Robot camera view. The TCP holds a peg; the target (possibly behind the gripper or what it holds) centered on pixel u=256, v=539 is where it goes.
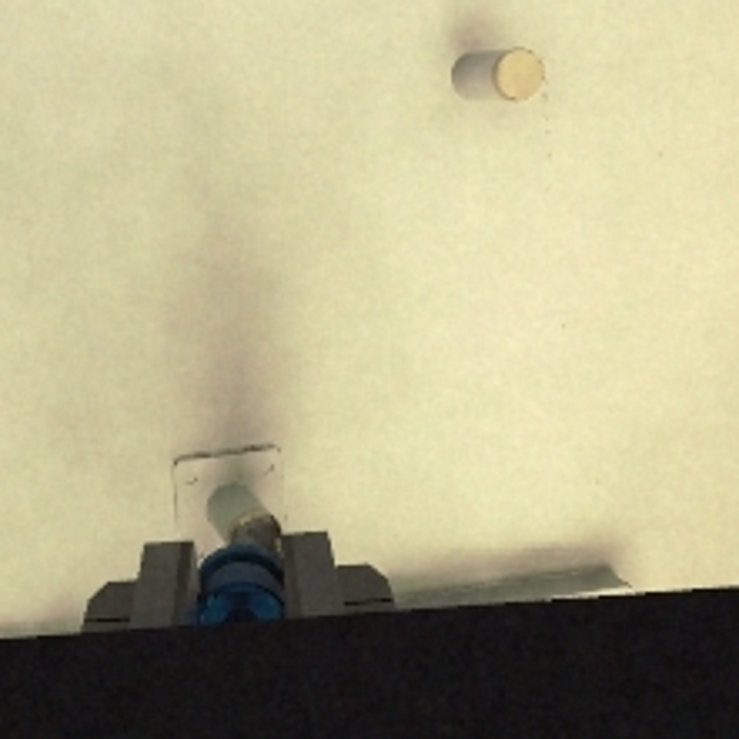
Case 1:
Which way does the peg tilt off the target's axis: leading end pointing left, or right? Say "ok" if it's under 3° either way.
right
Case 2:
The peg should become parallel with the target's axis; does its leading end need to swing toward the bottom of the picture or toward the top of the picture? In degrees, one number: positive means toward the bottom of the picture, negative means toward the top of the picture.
1
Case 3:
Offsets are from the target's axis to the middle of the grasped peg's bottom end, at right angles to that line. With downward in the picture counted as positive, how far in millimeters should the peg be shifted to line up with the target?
-6.0 mm
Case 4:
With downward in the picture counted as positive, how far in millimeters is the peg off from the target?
+6.0 mm
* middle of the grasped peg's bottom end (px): (242, 587)
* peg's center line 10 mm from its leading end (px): (241, 615)
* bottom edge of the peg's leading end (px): (242, 634)
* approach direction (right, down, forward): [-0.24, -0.16, 0.96]
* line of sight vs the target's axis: 22°
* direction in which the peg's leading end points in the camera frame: [-0.02, -0.19, 0.98]
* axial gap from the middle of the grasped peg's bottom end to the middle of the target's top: 3.1 mm
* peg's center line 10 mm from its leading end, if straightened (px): (258, 612)
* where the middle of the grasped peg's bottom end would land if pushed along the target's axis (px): (237, 580)
